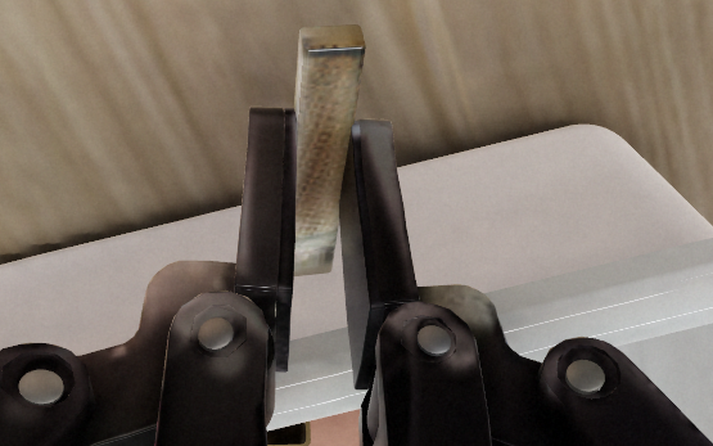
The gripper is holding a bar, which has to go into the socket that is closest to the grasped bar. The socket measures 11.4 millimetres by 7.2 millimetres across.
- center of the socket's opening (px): (282, 429)
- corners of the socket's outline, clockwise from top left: (258, 415), (305, 414), (306, 444), (258, 445)
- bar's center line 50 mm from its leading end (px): (327, 85)
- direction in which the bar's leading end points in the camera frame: [-0.10, 0.65, 0.75]
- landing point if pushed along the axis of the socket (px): (292, 395)
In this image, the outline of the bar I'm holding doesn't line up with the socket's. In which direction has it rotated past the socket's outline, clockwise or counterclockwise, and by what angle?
Counterclockwise, 7°.
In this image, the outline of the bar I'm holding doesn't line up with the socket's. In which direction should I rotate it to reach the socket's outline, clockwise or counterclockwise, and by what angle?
Clockwise, 7°.
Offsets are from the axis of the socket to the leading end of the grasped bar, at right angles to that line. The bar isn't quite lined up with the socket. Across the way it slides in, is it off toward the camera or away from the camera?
away
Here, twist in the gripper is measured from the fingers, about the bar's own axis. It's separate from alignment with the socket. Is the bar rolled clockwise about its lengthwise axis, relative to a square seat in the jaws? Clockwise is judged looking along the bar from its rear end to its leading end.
no
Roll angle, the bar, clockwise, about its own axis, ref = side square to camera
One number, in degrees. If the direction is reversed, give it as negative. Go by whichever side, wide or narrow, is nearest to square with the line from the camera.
-14
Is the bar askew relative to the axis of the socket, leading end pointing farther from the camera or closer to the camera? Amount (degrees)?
closer, 1°
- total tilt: 1°
